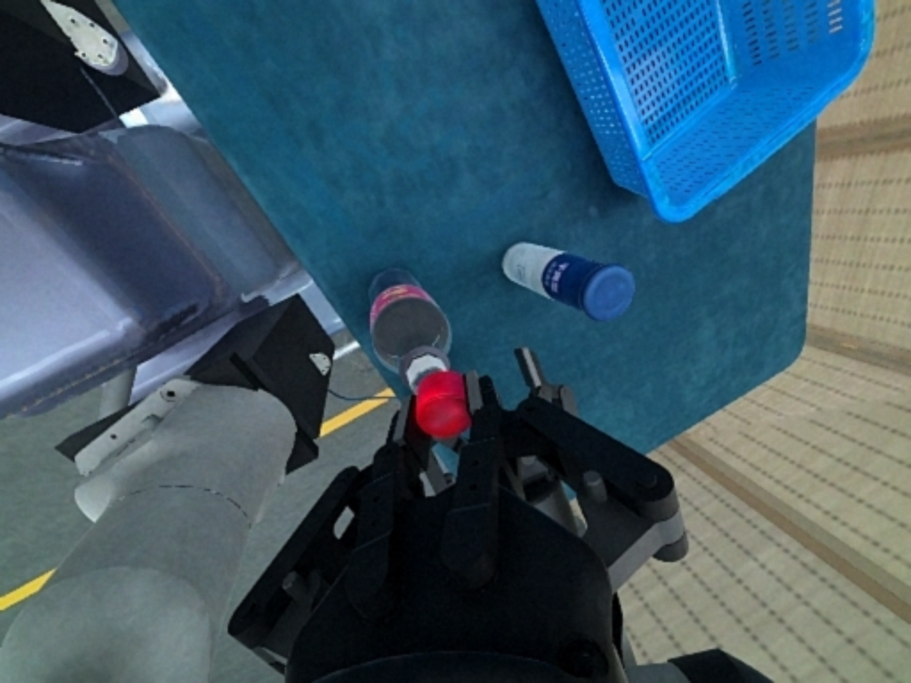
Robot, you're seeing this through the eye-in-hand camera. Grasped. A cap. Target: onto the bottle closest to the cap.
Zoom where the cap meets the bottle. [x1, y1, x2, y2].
[330, 330, 510, 510]
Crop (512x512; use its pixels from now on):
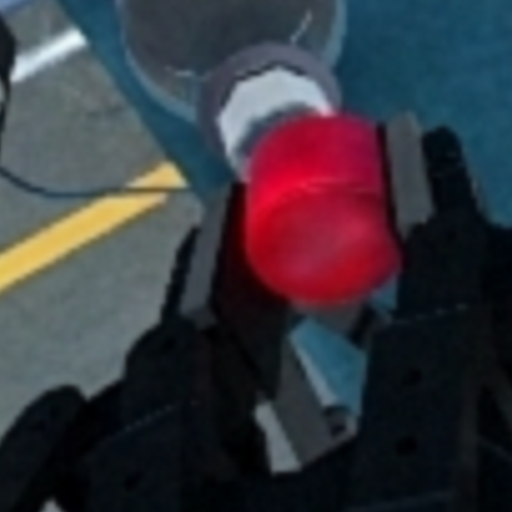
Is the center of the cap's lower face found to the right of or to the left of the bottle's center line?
right
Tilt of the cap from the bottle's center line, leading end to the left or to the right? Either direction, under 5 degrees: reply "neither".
right
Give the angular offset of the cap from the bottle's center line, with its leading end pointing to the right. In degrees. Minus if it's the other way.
13
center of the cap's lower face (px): [325, 177]
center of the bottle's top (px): [287, 154]
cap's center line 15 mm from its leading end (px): [328, 231]
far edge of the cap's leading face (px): [348, 231]
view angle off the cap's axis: 40 degrees
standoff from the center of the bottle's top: 13.8 mm
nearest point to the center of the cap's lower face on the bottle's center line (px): [301, 189]
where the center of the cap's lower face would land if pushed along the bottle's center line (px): [309, 143]
